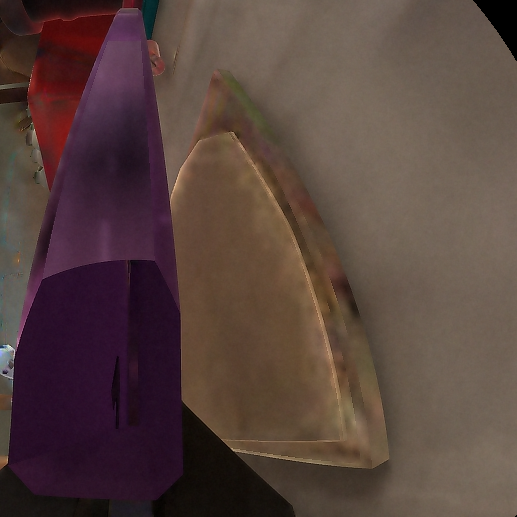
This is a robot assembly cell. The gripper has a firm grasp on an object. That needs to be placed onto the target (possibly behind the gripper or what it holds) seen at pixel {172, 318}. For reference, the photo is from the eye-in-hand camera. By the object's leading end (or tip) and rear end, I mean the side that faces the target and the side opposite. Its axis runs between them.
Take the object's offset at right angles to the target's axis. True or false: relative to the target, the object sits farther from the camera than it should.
False
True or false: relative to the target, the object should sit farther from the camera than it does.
True
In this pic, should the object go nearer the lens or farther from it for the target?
Farther
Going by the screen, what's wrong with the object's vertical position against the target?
It's high
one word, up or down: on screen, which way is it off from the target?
up
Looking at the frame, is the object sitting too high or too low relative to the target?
Too high
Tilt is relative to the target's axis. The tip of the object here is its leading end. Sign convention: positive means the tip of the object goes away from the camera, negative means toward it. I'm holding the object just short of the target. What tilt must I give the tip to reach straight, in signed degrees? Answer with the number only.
8.0
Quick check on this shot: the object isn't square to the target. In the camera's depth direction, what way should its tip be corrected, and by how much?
Away from the camera, 8.0°
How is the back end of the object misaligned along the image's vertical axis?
Tilted up
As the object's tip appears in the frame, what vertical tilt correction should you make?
Tip tilted up
